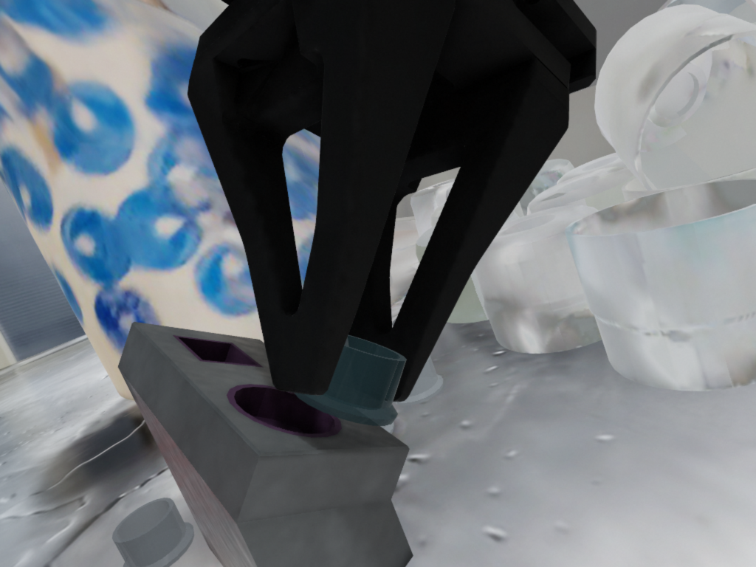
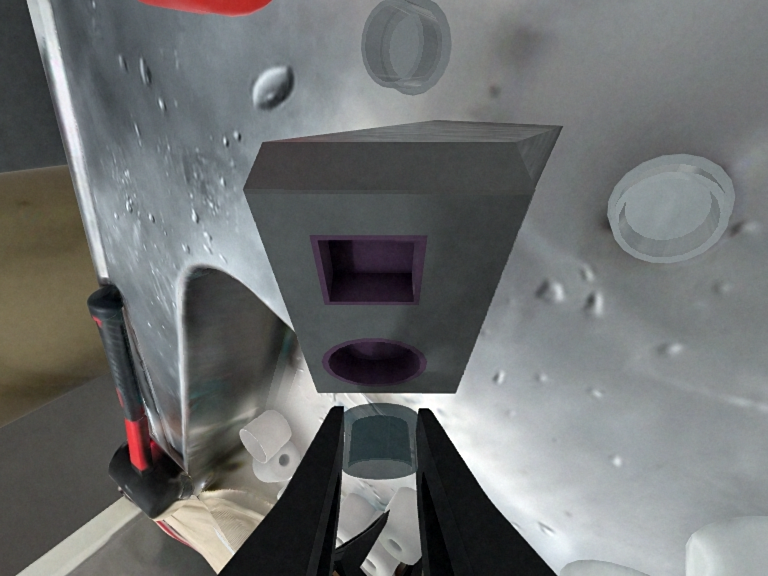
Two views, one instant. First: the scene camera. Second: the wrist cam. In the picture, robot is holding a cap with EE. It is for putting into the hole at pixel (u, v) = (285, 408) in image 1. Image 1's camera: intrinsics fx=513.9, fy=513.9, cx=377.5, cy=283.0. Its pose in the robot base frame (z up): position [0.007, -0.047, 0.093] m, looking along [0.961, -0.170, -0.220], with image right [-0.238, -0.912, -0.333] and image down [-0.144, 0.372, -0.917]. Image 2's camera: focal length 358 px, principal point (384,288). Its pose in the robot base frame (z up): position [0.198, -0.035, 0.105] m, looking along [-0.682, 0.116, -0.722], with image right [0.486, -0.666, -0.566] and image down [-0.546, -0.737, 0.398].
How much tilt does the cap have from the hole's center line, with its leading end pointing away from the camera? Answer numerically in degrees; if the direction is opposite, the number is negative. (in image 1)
-3
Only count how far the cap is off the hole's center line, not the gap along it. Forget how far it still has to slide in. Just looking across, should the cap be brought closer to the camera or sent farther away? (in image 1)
farther away
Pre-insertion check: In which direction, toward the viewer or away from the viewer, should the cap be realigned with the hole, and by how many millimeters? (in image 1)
Away from the viewer, 10.6 mm
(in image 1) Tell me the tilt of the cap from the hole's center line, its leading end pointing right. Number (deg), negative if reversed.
1
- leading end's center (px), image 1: (343,403)
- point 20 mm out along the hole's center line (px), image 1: (313,327)
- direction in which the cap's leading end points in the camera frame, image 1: [-0.31, 0.95, 0.01]
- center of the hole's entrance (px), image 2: (374,365)
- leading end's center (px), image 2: (380,419)
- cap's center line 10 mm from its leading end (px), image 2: (380,457)
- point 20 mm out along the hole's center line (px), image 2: (372,445)
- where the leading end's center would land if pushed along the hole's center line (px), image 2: (380,389)
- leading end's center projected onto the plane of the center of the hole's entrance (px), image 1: (330,442)
